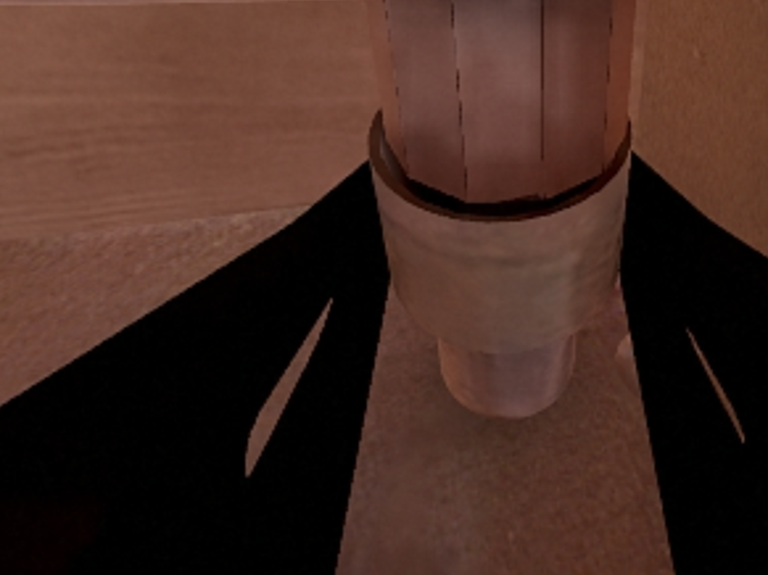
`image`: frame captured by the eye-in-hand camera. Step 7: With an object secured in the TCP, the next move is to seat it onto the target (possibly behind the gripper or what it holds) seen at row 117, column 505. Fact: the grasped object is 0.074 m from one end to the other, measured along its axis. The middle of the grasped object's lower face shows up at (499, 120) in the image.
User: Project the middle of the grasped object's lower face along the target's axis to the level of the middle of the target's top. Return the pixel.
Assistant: (499, 111)
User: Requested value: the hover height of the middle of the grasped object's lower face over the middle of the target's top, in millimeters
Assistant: 2.0 mm
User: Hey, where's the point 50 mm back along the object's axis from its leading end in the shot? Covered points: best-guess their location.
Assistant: (505, 302)
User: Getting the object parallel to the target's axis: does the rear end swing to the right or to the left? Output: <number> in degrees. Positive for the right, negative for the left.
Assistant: 0.7
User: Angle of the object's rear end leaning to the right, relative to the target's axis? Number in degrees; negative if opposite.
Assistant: -0.7
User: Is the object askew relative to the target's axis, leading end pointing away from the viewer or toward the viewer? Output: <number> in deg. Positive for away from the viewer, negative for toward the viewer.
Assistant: -2.4
